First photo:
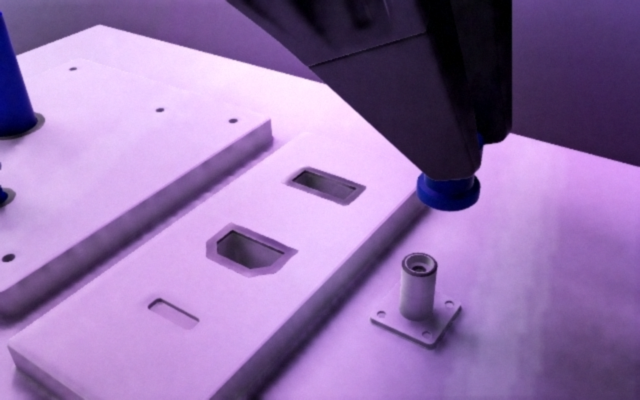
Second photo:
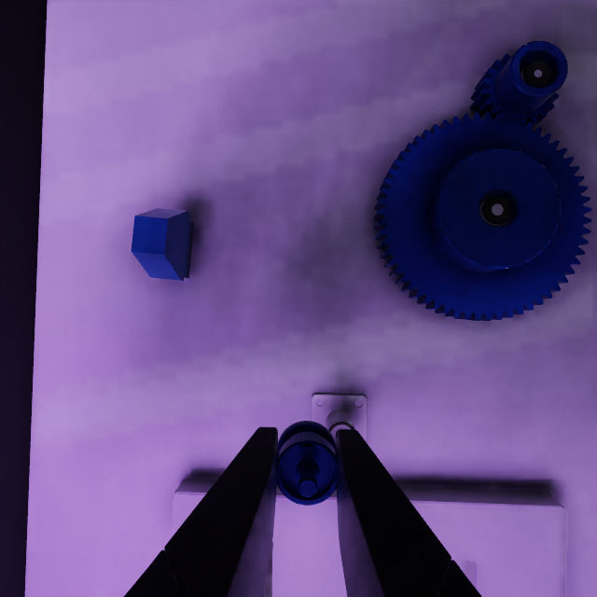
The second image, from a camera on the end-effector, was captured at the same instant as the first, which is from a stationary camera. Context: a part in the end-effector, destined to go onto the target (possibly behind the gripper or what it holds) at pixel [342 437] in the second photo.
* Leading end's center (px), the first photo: (447, 194)
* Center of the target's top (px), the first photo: (419, 263)
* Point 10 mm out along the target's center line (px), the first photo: (422, 229)
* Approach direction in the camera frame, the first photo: [0.03, 0.82, 0.57]
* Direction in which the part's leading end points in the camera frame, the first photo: [0.04, 0.80, 0.59]
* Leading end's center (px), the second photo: (306, 449)
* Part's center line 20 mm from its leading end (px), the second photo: (308, 483)
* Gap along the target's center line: 15 mm
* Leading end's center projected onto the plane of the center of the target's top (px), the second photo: (307, 432)
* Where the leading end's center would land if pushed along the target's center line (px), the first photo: (442, 243)
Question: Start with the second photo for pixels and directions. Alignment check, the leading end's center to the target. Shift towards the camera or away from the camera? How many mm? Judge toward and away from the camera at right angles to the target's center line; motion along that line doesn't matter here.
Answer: Away, 2 mm
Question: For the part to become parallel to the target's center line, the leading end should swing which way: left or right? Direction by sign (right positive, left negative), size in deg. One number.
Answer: 2
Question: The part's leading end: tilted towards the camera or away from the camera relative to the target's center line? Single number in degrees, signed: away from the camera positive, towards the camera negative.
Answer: 0
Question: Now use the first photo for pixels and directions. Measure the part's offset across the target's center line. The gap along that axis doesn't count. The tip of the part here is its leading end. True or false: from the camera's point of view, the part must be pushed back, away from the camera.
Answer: False
